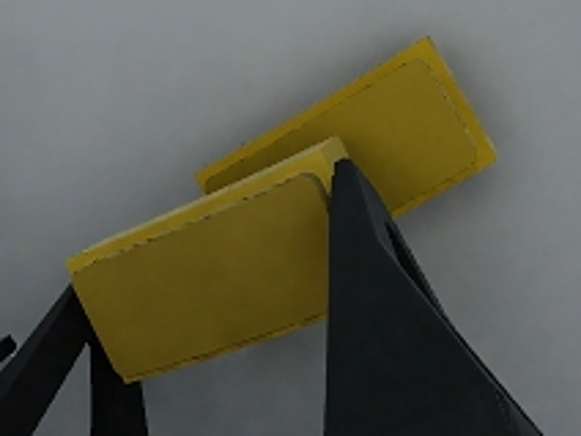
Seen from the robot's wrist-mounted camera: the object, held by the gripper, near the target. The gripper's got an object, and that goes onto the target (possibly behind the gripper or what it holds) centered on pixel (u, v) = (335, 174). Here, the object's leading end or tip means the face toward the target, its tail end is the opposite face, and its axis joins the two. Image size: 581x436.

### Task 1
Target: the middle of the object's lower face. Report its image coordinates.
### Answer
(243, 254)
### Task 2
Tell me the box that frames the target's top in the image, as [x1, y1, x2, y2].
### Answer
[197, 51, 484, 282]
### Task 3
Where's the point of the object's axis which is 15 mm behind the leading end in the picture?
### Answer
(221, 274)
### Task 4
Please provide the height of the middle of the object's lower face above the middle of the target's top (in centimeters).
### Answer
0.24
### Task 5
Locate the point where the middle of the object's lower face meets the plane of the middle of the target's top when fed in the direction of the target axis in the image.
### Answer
(246, 251)
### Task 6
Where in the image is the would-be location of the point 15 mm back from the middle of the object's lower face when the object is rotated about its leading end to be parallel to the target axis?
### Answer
(220, 274)
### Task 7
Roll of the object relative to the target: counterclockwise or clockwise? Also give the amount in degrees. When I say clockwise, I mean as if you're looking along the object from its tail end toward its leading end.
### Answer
4.0° clockwise
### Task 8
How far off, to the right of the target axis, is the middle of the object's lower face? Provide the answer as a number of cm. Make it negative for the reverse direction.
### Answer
-2.03
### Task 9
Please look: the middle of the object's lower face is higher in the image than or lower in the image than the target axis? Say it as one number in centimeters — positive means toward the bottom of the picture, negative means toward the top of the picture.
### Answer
1.93
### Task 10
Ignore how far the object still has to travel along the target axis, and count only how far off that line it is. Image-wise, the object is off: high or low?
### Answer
Low
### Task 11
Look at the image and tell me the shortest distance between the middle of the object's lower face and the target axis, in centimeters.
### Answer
2.80
